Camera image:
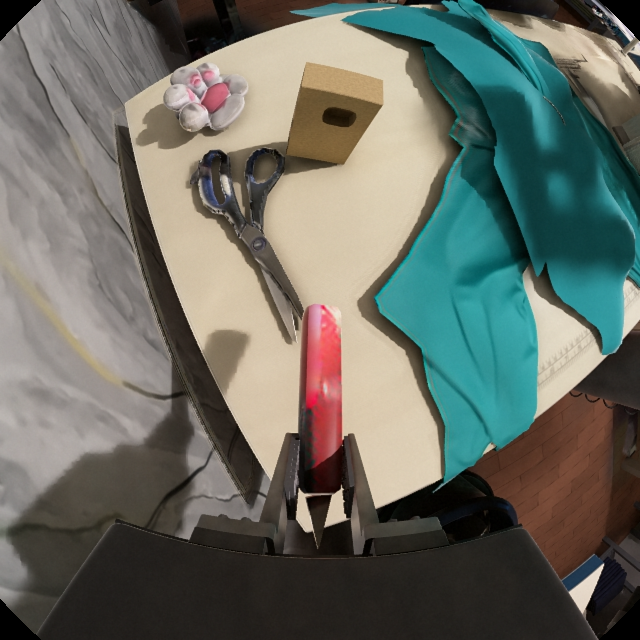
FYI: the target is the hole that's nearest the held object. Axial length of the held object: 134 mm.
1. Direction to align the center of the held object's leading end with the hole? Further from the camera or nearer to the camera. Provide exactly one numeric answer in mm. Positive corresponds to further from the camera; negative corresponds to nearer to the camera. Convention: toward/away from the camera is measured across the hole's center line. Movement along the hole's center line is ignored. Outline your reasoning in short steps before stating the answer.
Leading end at x=321, y=308, hole at x=338, y=117
Gap along the axis ≈ 133.5 mm
Pushed straight in, it lands at x=338, y=120
Its miss has a component of 2.7 px further from the camera
Scale that way ≈ 0.84 px/mm
Offset = 2.7 / 0.84 = 3.2 mm
Answer: -3.2
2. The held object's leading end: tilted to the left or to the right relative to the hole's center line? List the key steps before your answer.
Leading end at x=321, y=308
50 mm back along its center line: x=320, y=393
If it were straight, that would be at x=314, y=391
The difference has a component of 6.0 px to the right
At about 1.77 px/mm, that's 6.0 / 1.77 = 3.4 mm
Its rear end leans asin(3.4 / 50) = 4° that way, so its leading end points to the left
Answer: Left
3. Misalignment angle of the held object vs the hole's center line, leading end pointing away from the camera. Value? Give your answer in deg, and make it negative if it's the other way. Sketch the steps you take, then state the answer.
If it were straight, the held object would be seen about 88° from end-on
It's seen about 63° from end-on
Its rear end leans 88 - 63 = 25° nearer to the camera, so its leading end points further from the camera
Answer: 25
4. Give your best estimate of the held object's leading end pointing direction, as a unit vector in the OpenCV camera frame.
[0.01, -0.90, 0.43]
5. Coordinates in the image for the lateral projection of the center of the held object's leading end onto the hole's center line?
x=322, y=308
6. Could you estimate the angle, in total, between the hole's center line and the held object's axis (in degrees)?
26°
